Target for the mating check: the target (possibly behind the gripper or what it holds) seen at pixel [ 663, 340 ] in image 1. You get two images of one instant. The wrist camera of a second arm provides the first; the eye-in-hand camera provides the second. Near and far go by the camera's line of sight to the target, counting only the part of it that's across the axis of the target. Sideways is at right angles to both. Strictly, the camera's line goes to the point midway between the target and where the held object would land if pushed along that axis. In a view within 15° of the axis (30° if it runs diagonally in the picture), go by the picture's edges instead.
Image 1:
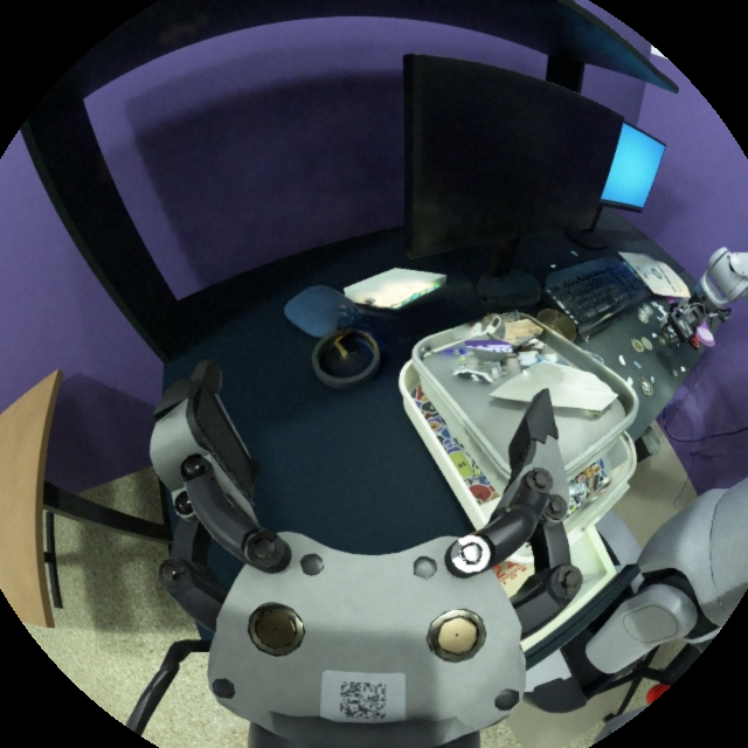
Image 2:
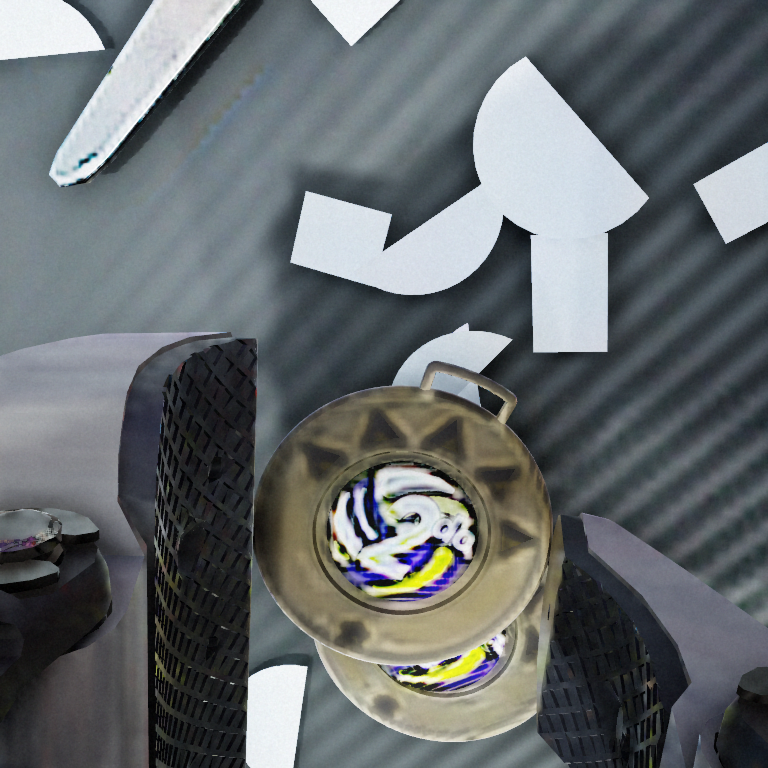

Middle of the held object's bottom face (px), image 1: (666, 335)
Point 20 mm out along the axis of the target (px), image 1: (667, 335)
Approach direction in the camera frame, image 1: [0.05, 0.56, 0.83]
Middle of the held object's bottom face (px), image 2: (407, 516)
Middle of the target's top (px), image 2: (444, 619)
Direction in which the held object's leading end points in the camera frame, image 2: [0.02, -0.25, 0.97]
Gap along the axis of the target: 8 mm
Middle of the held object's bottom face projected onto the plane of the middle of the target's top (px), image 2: (414, 494)
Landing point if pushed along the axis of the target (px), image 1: (664, 337)
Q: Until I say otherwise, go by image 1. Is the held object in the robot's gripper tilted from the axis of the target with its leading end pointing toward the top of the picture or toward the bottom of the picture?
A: Up
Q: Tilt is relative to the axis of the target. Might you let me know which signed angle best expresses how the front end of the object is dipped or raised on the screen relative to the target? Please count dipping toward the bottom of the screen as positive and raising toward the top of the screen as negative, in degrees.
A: -8°
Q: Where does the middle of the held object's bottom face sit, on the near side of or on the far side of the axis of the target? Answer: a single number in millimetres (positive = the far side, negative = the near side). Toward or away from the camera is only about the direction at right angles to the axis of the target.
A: +19
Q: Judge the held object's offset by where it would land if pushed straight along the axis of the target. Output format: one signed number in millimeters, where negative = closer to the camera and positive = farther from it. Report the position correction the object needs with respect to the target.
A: -19
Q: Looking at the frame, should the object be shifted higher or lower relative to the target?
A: Lower
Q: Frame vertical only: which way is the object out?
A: Toward the top
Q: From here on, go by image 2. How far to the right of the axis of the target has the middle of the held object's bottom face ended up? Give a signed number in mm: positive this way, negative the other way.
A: -8
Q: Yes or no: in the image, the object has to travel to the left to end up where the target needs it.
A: No
